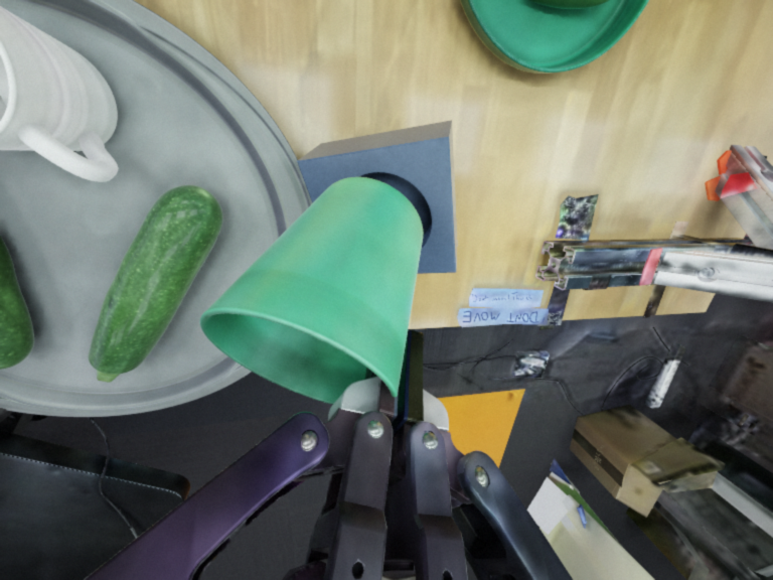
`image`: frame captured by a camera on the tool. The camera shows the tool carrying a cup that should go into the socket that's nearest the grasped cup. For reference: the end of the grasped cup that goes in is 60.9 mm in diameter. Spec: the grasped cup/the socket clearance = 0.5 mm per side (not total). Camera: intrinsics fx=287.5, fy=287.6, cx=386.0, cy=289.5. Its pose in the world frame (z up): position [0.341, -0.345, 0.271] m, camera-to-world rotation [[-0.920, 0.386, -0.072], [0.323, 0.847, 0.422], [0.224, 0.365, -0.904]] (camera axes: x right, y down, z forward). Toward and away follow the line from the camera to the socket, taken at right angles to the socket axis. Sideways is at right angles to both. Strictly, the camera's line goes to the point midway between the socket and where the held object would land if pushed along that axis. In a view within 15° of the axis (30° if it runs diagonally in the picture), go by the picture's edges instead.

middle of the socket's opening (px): [382, 221]
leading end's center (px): [371, 224]
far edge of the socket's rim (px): [366, 256]
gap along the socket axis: 28 mm
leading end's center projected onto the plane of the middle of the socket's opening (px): [382, 202]
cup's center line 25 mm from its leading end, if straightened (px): [358, 250]

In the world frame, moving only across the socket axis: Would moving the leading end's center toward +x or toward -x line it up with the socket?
+x

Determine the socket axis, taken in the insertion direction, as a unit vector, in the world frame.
[-0.49, -0.17, -0.85]

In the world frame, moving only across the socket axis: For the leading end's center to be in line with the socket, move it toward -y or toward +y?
+y

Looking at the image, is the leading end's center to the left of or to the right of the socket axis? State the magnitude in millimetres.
5 mm left

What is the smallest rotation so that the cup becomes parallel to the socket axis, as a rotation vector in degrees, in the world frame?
[8, -9, -3]

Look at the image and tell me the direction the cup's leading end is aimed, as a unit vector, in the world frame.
[-0.60, -0.31, -0.74]

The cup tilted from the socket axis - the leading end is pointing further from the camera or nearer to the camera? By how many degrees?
12.2 deg nearer

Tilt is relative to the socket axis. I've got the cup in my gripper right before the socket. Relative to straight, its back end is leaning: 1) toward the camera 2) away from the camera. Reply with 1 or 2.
2

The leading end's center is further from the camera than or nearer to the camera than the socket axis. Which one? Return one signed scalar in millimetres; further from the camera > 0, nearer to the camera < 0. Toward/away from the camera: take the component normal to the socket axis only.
-12

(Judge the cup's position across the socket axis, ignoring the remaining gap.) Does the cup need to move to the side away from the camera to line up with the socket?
Yes
